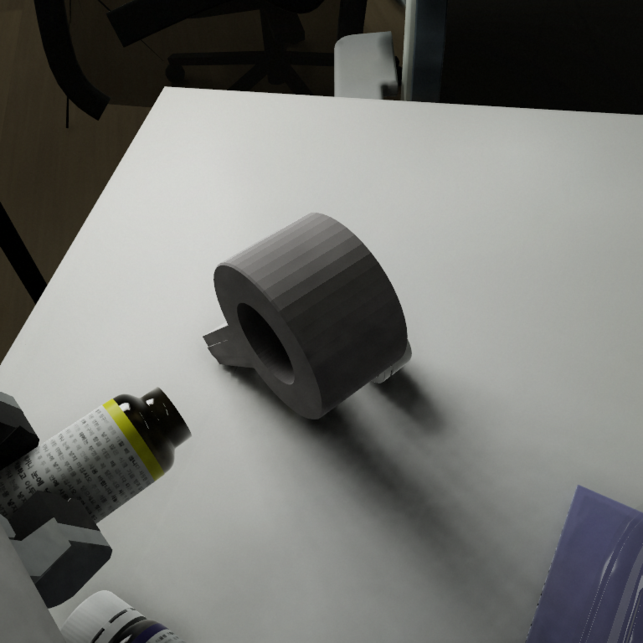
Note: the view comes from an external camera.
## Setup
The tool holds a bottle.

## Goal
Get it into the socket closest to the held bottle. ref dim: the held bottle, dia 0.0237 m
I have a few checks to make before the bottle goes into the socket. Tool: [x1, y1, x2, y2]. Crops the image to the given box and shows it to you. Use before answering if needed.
[20, 230, 370, 580]
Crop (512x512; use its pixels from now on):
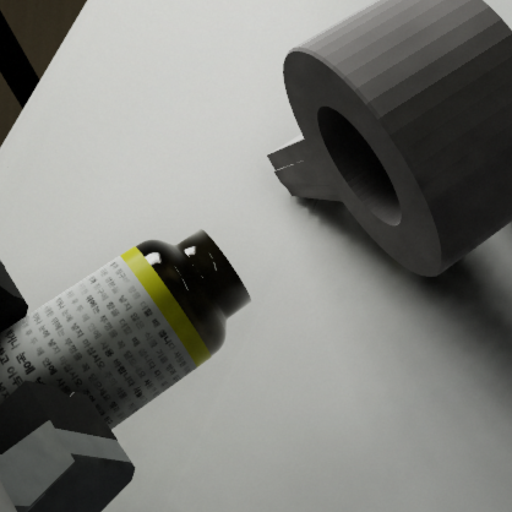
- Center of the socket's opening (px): (358, 166)
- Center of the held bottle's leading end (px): (225, 265)
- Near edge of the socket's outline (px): (375, 154)
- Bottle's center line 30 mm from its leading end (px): (73, 369)
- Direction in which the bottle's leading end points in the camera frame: [0.76, -0.53, 0.37]
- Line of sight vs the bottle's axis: 84°
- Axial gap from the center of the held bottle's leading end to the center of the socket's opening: 30.8 mm
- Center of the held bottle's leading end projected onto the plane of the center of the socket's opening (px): (363, 175)
